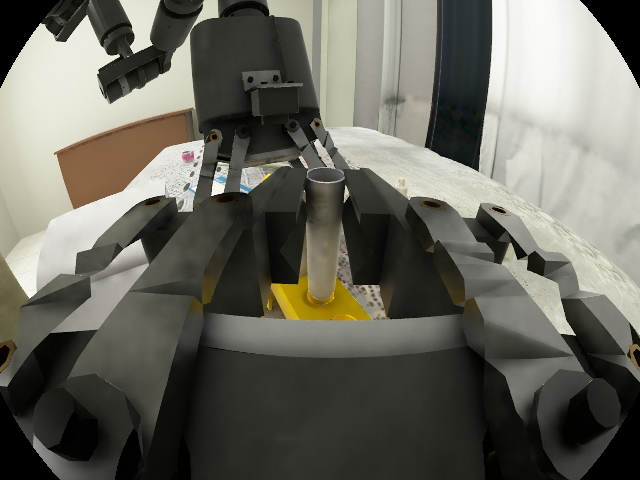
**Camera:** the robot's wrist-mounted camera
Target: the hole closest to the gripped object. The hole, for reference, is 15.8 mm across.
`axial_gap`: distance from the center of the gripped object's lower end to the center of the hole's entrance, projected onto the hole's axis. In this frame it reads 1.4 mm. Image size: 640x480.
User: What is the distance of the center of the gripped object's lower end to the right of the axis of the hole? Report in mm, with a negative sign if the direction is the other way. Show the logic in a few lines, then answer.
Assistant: Bottom at (321, 293), hole at (320, 294)
Gap along the axis ≈ 1.4 mm
Pushed straight in, it lands at (321, 294)
Its miss has a component of 0.6 px to the right
Scale that way ≈ 1.64 px/mm
Offset = 0.6 / 1.64 = 0.4 mm
=> 0.4

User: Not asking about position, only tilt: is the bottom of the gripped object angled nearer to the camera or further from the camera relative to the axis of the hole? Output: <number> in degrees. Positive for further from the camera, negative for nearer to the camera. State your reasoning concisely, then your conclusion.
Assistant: Bottom at (321, 293)
50 mm back along its center line: (323, 225)
If it were straight, that would be at (323, 221)
The difference has a component of 3.9 px nearer to the camera
At about 1.07 px/mm, that's 3.9 / 1.07 = 3.6 mm
Its upper end leans asin(3.6 / 50) = 4° that way, so its bottom points further from the camera
=> 4

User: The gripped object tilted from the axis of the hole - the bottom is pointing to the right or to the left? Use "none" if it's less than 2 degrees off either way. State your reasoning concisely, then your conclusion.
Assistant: Bottom at (321, 293)
50 mm back along its center line: (323, 225)
If it were straight, that would be at (323, 221)
The difference has a component of 0.5 px to the right
At about 2.1 px/mm, that's 0.5 / 2.1 = 0.2 mm
Its upper end leans asin(0.2 / 50) = 0° that way
=> none
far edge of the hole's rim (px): (321, 285)
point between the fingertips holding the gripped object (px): (324, 192)
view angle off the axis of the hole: 43 degrees
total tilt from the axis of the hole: 4 degrees
